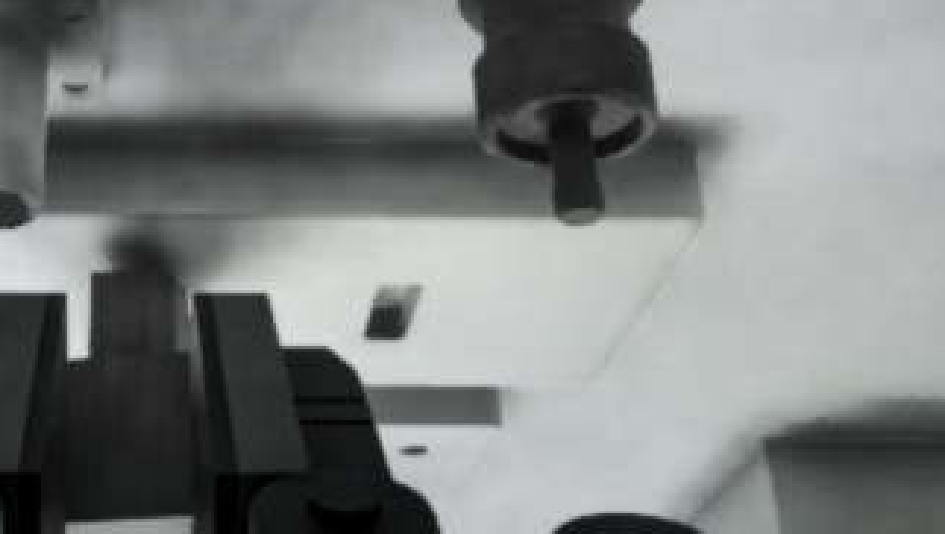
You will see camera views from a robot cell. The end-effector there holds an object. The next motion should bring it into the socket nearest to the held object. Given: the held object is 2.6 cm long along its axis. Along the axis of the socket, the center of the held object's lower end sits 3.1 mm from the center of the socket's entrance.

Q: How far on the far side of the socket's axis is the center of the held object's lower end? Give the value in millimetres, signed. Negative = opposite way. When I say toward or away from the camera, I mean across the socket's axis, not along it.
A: -8.8

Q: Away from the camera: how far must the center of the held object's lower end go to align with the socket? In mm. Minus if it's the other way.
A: +8.8

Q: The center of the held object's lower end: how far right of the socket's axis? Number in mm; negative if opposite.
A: +0.5

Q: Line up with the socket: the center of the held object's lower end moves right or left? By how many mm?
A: 0.5 mm left

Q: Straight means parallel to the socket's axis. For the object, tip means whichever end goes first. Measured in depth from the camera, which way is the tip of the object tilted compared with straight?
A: Away from the camera

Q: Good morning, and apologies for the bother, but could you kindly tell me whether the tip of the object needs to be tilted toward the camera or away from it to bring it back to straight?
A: Toward

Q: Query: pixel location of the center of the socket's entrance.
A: [141, 309]

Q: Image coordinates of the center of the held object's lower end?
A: [146, 306]

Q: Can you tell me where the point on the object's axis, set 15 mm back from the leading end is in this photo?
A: [145, 447]

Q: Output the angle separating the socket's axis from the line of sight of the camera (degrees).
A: 69

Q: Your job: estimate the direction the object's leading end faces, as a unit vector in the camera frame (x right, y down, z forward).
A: [0.00, -0.81, 0.59]

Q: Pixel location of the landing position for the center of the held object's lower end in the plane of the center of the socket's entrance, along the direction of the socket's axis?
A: [146, 278]

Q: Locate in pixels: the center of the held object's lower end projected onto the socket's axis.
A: [141, 336]

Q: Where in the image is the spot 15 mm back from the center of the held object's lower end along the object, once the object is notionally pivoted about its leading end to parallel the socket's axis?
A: [144, 451]
